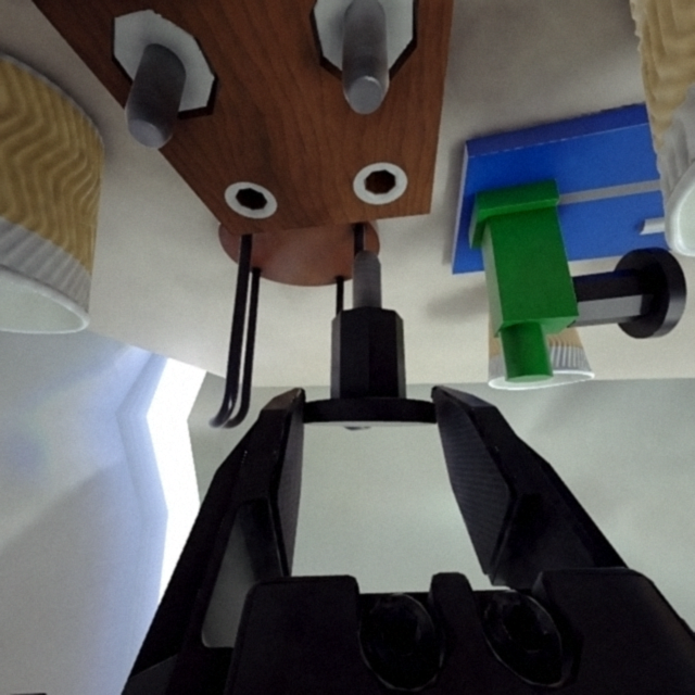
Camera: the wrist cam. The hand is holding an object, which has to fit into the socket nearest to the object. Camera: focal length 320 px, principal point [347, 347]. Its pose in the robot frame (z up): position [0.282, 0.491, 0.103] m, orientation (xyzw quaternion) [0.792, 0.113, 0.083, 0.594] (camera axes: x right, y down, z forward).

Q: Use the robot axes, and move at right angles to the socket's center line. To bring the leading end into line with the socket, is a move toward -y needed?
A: No

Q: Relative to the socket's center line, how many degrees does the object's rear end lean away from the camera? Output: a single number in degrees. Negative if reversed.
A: +1

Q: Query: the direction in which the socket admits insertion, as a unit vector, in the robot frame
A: [0.00, 0.00, -1.00]

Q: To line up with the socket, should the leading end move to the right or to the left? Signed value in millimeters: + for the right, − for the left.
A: +5.5

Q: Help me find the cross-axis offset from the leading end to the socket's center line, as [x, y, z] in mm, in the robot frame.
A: [5.2, 1.6, 0.0]

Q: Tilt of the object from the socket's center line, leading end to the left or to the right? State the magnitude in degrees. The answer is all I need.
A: 0°
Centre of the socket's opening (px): [379, 185]
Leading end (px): [366, 255]
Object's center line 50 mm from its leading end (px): [368, 398]
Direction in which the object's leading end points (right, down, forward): [0.01, -0.96, 0.27]
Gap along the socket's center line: 30.2 mm
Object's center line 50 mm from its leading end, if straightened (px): [368, 397]
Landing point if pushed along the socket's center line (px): [365, 185]
